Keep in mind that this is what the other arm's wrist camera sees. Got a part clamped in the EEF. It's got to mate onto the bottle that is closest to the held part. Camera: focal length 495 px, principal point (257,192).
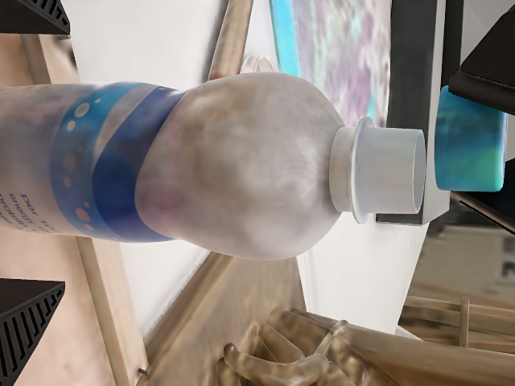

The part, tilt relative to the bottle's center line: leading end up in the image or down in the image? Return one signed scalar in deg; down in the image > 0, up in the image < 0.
-0.3

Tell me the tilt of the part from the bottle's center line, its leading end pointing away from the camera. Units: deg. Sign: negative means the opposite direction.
1.4

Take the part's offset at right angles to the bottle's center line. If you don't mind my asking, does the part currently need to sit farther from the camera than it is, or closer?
closer

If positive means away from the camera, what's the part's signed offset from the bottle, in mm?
+5.9 mm

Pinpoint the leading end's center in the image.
(442,138)

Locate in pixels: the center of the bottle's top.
(419,171)

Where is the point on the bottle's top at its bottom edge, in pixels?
(417,214)

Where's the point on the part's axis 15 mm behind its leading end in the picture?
(497,138)

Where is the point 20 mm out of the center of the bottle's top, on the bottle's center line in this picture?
(494,174)

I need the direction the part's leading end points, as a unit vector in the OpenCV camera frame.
[-0.88, -0.06, 0.46]

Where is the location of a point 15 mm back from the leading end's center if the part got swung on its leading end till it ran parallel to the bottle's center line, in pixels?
(497,138)

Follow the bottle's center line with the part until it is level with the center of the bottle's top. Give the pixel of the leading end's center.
(423,138)
